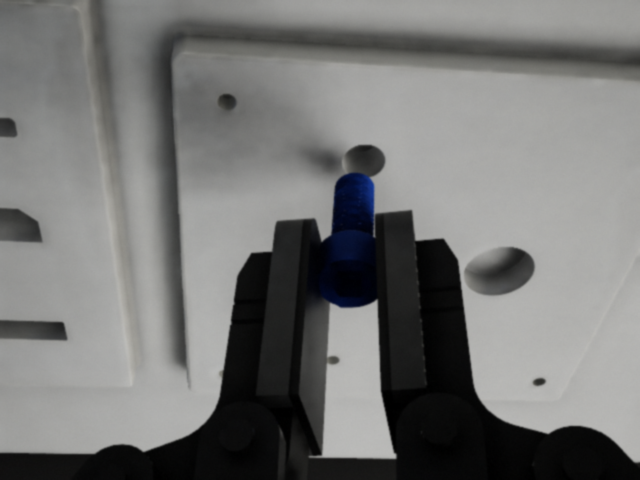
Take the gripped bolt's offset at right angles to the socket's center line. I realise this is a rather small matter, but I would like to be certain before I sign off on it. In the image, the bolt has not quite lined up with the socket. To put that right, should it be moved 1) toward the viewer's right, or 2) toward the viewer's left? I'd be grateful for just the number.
1
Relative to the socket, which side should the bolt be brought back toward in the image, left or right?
Right
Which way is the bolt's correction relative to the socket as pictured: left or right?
Right
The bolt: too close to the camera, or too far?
Too far
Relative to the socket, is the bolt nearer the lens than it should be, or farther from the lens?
Farther
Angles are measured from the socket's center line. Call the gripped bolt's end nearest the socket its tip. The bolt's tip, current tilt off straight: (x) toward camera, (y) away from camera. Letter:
y
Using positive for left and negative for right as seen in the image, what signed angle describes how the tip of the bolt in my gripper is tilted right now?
-5.2°
